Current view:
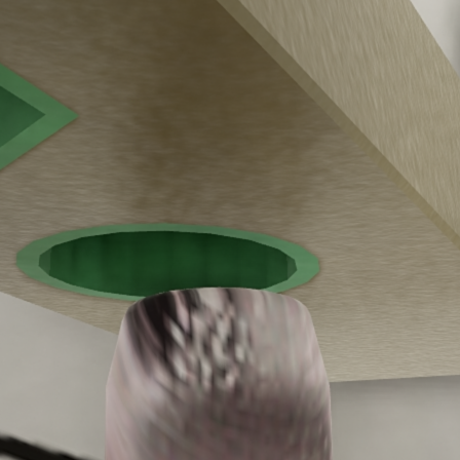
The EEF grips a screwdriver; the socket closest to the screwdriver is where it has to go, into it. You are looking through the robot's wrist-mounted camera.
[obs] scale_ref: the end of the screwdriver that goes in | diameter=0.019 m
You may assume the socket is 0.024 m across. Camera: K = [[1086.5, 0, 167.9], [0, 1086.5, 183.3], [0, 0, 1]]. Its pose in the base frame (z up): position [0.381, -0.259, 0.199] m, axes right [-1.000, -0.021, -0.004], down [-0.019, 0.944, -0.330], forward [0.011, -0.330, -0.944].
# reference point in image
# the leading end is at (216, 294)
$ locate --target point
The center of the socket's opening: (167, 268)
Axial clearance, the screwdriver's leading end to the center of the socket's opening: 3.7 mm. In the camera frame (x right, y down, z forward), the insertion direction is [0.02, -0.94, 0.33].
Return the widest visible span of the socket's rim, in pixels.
258
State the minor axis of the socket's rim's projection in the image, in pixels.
67
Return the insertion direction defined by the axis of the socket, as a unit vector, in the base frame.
[0.00, -1.00, 0.00]
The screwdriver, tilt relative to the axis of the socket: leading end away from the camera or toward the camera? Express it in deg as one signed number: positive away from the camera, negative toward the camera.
-1
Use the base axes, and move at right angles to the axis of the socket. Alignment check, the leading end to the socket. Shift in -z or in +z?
-z
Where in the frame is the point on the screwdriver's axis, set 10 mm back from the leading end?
(217, 409)
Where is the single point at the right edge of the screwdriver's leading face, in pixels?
(305, 294)
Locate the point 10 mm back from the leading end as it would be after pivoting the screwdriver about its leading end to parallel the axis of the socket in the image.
(215, 409)
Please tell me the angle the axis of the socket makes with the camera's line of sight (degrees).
75
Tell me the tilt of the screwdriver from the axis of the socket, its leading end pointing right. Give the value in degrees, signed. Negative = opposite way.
-1
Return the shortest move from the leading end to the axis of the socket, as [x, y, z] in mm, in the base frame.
[4.4, 0.0, -5.1]
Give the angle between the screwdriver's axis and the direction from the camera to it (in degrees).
78
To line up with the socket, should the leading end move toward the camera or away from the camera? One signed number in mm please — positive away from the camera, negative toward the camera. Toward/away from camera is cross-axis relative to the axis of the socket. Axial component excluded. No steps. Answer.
+5
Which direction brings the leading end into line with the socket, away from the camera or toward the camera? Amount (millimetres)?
5 mm away
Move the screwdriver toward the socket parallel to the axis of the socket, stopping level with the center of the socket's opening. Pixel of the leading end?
(216, 254)
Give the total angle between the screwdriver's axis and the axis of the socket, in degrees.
2
